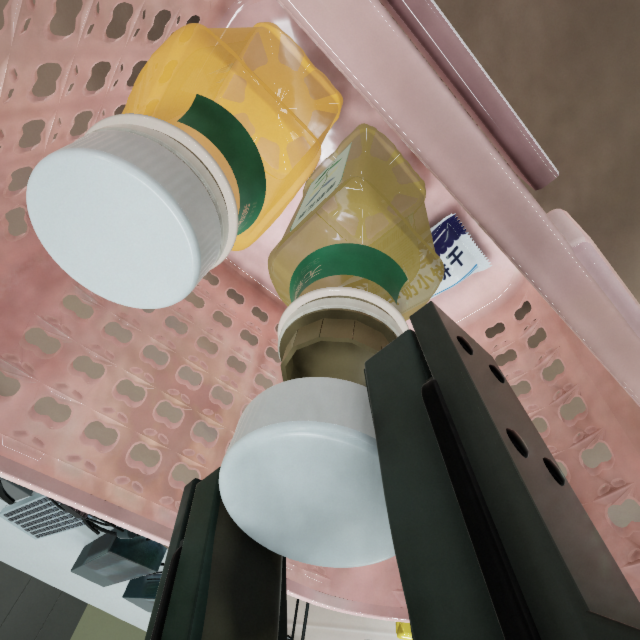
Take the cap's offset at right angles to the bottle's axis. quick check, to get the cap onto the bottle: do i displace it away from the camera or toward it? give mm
away from the camera, 9 mm
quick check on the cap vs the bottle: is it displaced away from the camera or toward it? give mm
toward the camera, 9 mm
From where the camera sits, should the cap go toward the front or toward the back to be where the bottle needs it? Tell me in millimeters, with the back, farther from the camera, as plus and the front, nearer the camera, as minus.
+9 mm
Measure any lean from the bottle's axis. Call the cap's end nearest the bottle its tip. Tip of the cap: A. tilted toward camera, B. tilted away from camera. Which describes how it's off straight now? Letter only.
B
